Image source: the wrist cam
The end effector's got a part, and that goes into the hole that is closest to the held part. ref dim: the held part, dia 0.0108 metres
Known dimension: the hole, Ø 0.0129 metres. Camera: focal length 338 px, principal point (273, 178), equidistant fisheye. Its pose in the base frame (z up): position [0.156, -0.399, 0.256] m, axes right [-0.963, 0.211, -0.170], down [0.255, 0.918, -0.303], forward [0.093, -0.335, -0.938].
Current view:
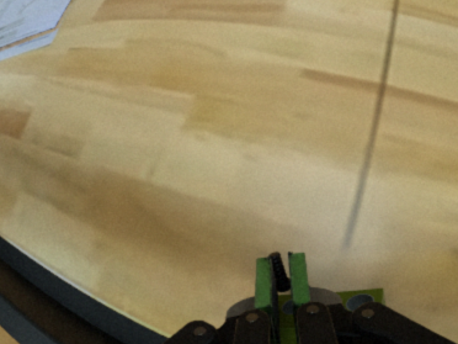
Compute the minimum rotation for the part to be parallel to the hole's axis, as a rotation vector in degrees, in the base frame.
[-5, 0, -1]
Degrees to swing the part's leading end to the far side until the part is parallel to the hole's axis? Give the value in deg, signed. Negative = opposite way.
5
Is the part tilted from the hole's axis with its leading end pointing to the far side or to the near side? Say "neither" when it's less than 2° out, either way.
near side
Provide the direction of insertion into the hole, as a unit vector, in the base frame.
[0.00, 0.84, -0.54]
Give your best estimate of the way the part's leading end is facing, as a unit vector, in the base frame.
[-0.01, 0.88, -0.47]
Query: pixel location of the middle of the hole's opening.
(294, 305)
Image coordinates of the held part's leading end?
(285, 289)
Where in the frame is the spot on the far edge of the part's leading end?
(283, 285)
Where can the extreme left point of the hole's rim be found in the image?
(282, 309)
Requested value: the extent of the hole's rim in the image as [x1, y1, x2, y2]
[282, 298, 307, 313]
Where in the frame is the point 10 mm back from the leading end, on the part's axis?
(279, 271)
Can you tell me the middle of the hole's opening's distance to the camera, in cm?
17.3 cm
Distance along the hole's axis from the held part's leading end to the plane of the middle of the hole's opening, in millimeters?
10.9 mm
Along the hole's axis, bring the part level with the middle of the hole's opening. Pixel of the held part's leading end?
(290, 306)
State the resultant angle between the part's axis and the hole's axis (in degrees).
5
